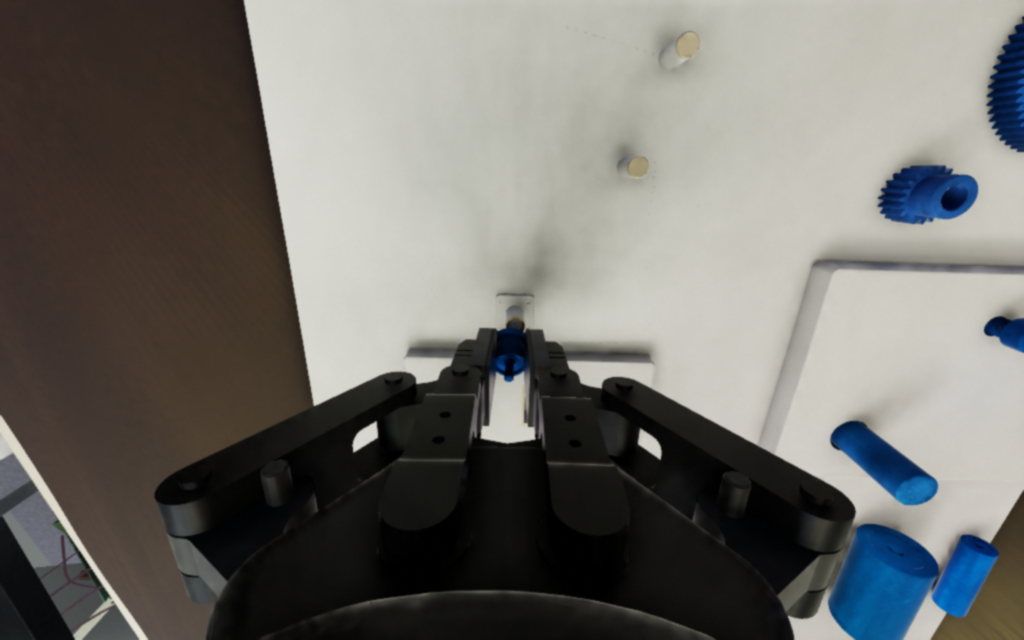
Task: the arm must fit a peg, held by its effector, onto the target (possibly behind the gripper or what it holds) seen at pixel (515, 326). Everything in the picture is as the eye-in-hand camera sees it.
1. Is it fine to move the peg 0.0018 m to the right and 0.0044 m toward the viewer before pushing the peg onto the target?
Not yet. Tilt the peg's tail end 20° toward the viewer, pivoting on its leading end. Then make that move, and push it straight on.
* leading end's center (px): (511, 339)
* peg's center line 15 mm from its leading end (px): (509, 365)
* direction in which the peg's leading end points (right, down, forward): [0.03, -0.66, 0.75]
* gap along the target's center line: 0.0033 m
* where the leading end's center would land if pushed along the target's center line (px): (511, 336)
